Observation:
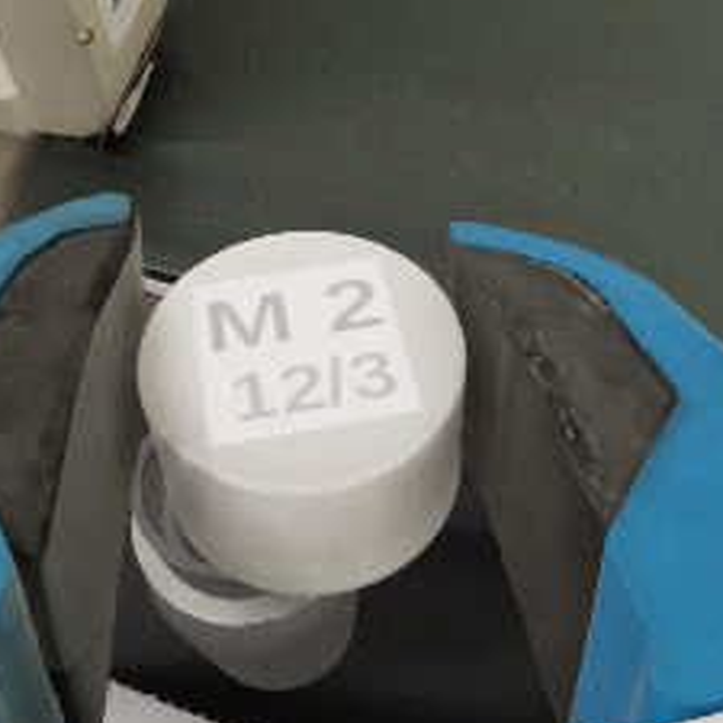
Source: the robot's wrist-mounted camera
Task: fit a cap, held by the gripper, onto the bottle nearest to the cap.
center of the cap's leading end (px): (312, 461)
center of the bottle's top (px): (223, 483)
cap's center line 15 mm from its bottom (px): (305, 402)
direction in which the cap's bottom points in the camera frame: [0.07, 0.76, 0.65]
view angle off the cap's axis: 30.7 deg
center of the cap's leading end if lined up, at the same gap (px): (196, 411)
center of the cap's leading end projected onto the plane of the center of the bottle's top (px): (317, 523)
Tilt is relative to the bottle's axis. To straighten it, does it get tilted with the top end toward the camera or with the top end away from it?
Top toward
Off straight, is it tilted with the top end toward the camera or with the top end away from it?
Top away
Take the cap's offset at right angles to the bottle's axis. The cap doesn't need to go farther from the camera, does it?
Yes, it does.
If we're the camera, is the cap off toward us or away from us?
toward us
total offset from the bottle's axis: 18 mm
